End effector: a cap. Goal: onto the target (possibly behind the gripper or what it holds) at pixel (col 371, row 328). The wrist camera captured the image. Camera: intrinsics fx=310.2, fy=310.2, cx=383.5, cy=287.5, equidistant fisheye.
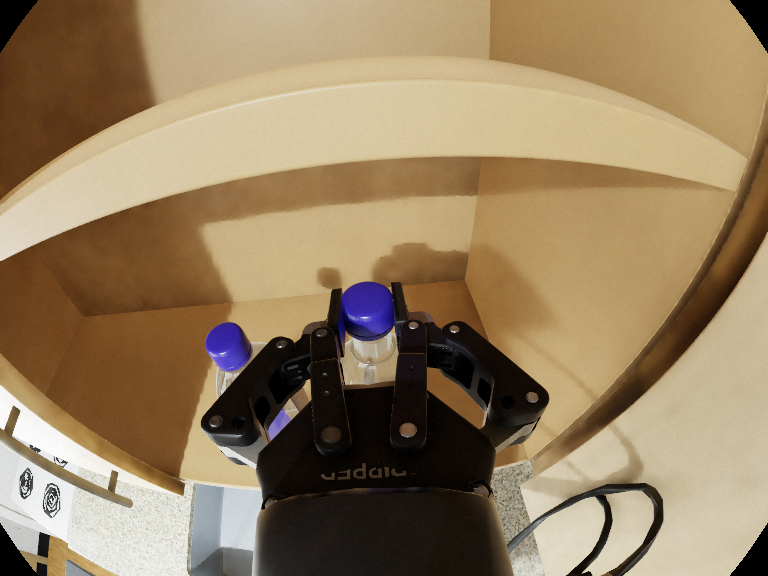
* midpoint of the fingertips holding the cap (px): (367, 298)
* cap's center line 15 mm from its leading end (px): (366, 303)
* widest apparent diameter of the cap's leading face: 52 px
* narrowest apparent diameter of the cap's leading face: 39 px
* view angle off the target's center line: 39°
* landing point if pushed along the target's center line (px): (370, 334)
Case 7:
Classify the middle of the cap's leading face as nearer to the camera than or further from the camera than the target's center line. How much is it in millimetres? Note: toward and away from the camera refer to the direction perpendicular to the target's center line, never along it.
nearer, 5 mm
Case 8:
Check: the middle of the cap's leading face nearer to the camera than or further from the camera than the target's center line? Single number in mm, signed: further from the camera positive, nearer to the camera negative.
-5
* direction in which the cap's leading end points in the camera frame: [0.05, 0.73, 0.68]
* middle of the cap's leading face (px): (369, 320)
